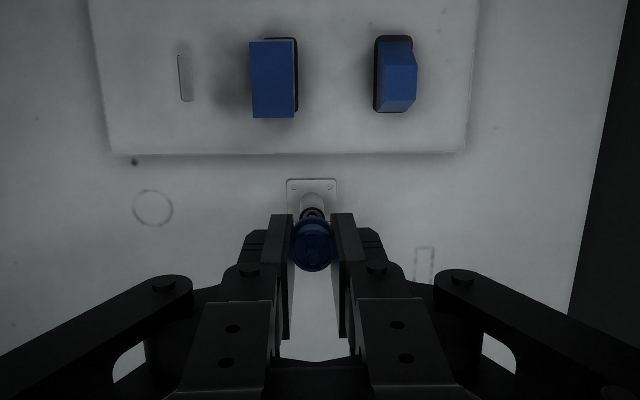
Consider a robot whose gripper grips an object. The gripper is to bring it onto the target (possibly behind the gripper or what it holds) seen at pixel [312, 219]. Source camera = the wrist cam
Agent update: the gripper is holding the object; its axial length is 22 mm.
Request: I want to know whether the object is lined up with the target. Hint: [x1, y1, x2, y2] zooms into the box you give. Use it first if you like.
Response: [260, 180, 380, 300]
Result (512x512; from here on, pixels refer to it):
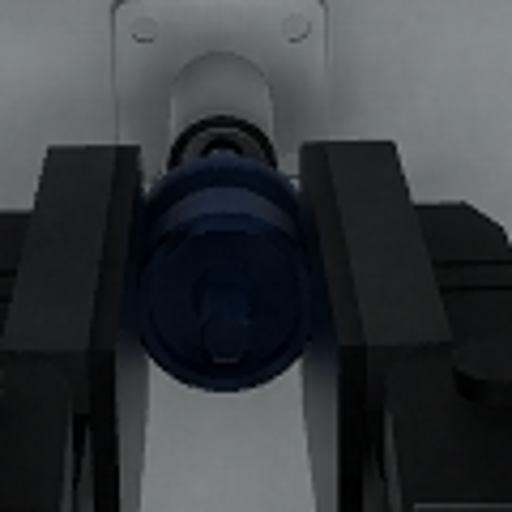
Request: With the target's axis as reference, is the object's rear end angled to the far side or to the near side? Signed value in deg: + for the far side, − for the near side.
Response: -8
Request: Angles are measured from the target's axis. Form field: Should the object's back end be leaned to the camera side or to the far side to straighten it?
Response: The back end should be leaned 8° to the far side.
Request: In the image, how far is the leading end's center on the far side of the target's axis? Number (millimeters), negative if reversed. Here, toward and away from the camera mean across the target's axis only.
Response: 5.3
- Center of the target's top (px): [222, 169]
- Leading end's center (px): [223, 243]
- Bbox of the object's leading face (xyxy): [129, 152, 316, 332]
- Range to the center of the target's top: 16.3 cm
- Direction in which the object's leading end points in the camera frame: [-0.02, -0.21, 0.98]
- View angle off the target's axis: 22°
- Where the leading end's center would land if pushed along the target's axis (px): [223, 233]
